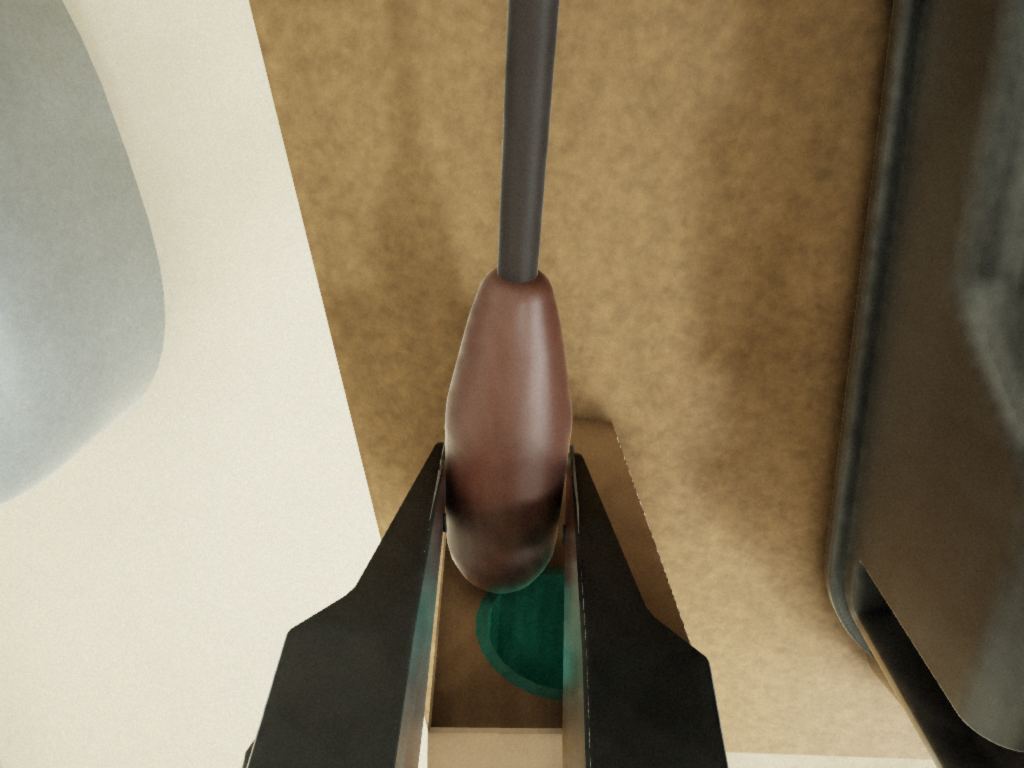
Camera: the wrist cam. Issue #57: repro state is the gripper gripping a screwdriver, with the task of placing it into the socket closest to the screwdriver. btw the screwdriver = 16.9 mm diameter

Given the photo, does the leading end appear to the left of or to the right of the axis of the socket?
Left
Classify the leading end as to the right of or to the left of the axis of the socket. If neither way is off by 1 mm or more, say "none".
Left
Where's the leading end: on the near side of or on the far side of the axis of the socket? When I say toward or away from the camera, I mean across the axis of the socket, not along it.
Far side
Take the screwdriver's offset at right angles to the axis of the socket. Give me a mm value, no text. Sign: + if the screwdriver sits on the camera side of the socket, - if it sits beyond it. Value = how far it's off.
-9.1
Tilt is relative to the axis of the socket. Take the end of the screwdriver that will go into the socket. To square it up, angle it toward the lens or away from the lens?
Toward the lens
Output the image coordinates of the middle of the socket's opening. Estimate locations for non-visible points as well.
[560, 626]
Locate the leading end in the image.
[499, 564]
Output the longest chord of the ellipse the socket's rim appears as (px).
149
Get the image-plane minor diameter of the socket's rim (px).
113
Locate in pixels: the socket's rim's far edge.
[562, 574]
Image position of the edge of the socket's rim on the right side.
[633, 635]
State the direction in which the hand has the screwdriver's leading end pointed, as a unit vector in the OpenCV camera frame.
[-0.05, 0.80, 0.59]
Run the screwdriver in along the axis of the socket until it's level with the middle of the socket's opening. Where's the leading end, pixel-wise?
[499, 574]
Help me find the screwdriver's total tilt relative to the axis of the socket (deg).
10
